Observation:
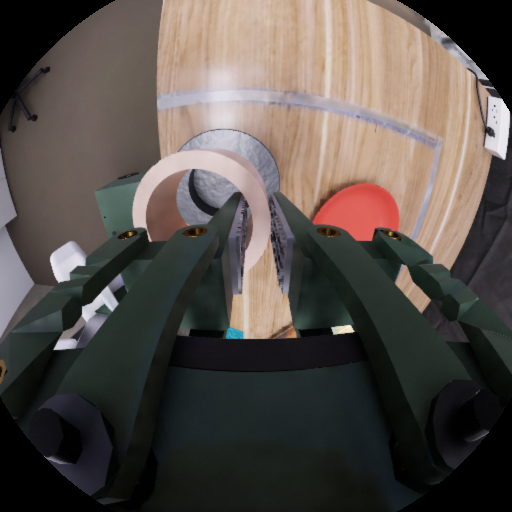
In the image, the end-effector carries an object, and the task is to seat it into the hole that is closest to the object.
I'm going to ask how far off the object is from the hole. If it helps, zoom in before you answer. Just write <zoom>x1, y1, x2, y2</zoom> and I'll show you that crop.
<zoom>140, 70, 340, 270</zoom>
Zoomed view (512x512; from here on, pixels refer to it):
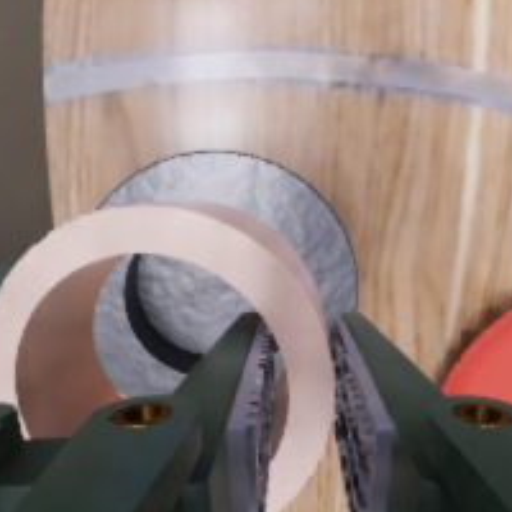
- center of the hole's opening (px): (211,297)
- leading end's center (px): (188,334)
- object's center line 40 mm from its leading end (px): (154,382)
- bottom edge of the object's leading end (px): (199,453)
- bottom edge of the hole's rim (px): (217,378)
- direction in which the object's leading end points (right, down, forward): [0.00, -0.51, 0.86]

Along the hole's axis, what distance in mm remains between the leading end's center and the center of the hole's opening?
Unclear at this size: about 64 to 89 mm. A closer look would help.
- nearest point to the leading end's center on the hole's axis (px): (190,373)
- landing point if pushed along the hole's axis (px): (211,270)

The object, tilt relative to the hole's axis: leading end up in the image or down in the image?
down

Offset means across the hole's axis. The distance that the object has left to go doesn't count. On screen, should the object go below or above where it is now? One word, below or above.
below

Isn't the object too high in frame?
Yes
